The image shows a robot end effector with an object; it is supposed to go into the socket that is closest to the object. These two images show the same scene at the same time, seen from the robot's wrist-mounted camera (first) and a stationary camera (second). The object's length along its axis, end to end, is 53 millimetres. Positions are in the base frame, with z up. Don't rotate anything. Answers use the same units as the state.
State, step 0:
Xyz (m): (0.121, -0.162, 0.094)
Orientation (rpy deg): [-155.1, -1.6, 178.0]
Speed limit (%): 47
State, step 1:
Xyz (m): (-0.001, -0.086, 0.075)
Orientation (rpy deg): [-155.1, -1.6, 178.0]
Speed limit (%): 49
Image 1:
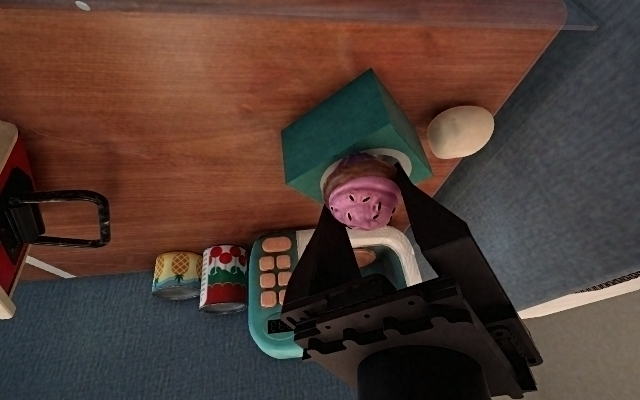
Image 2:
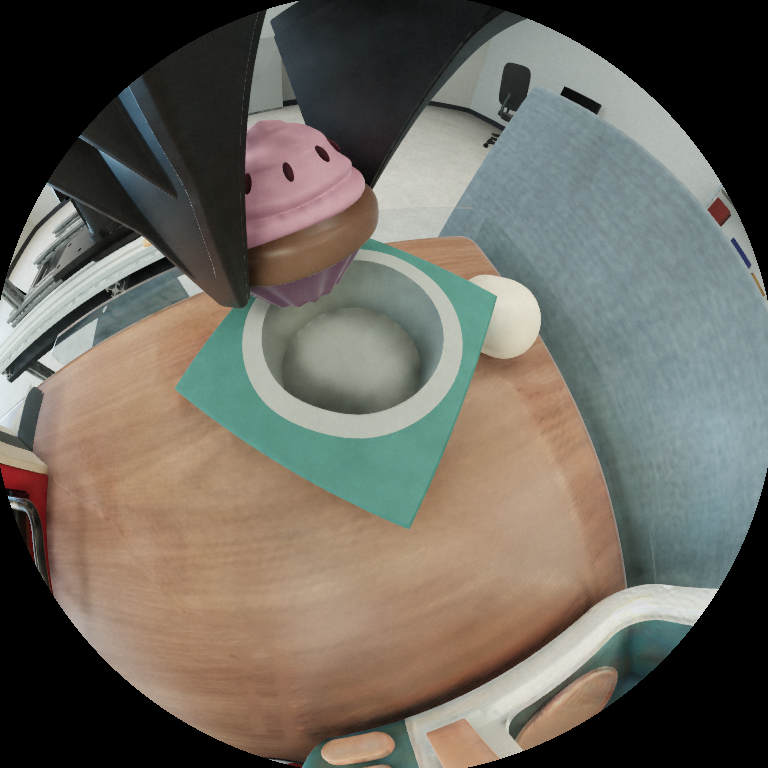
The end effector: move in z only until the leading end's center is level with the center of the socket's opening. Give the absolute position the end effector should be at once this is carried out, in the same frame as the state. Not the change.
(-0.001, -0.086, 0.072)
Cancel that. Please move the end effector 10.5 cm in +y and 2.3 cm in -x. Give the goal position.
(-0.024, 0.019, 0.075)
